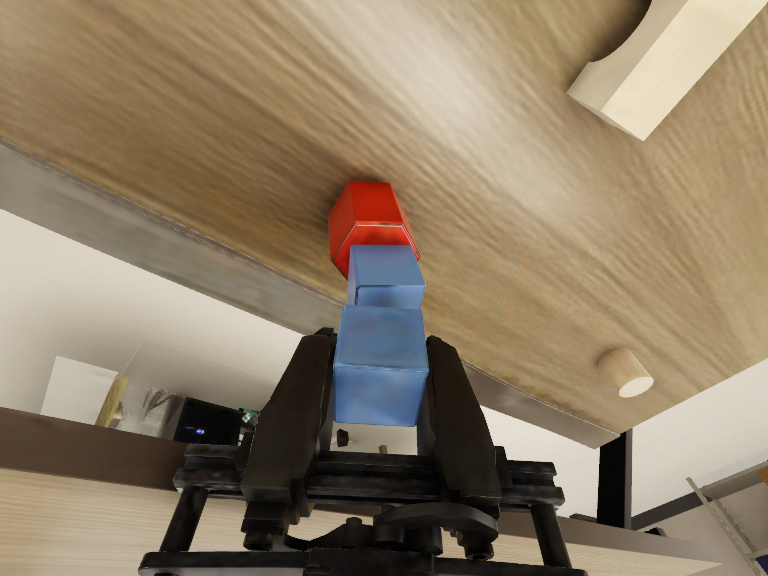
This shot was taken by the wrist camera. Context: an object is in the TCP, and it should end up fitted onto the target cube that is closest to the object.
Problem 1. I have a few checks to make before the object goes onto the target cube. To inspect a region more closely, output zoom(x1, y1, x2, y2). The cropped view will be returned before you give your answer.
zoom(300, 260, 500, 460)
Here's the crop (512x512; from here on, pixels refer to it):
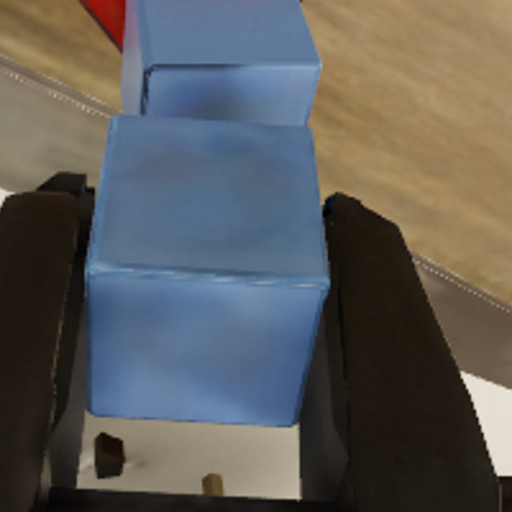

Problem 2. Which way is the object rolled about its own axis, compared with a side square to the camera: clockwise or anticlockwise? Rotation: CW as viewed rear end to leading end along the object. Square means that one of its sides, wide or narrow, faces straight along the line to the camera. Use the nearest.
Clockwise

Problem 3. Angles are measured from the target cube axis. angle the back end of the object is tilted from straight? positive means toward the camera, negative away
+6.1°

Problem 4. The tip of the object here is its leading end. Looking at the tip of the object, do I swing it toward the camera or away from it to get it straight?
Toward

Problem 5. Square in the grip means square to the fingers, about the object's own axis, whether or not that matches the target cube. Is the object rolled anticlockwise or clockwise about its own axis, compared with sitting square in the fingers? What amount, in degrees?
Clockwise, 0.4°

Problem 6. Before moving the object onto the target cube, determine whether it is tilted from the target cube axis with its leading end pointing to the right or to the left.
Right

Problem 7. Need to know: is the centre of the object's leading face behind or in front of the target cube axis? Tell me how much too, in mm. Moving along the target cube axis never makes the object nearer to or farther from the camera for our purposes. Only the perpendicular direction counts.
In front, 1 mm
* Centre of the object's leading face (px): [204, 196]
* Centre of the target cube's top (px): [223, 135]
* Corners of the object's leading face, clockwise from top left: [108, 112], [314, 126], [288, 269], [105, 258]
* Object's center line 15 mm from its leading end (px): [202, 270]
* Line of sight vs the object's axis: 42.9°
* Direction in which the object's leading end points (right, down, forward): [0.01, -0.58, 0.81]
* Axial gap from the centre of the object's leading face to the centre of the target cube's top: 13 mm
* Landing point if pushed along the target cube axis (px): [194, 138]
